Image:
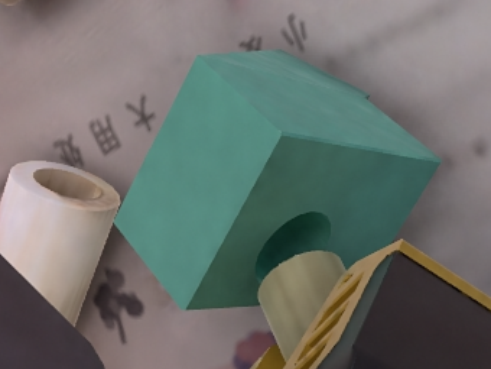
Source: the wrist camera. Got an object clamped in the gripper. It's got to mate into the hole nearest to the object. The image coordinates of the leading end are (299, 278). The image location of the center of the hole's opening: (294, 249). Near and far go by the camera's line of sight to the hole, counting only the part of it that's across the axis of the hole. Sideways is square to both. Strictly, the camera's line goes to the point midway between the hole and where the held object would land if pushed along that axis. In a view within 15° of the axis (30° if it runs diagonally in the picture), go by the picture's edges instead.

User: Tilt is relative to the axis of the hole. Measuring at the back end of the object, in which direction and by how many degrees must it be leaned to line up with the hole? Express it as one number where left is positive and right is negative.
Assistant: -15°

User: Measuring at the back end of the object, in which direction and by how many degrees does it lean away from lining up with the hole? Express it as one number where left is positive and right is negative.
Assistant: +15°
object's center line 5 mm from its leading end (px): (308, 298)
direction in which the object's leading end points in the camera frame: [-0.41, -0.68, 0.60]

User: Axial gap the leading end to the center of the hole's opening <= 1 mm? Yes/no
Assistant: no
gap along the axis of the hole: 6.4 mm
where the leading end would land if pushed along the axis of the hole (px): (282, 259)
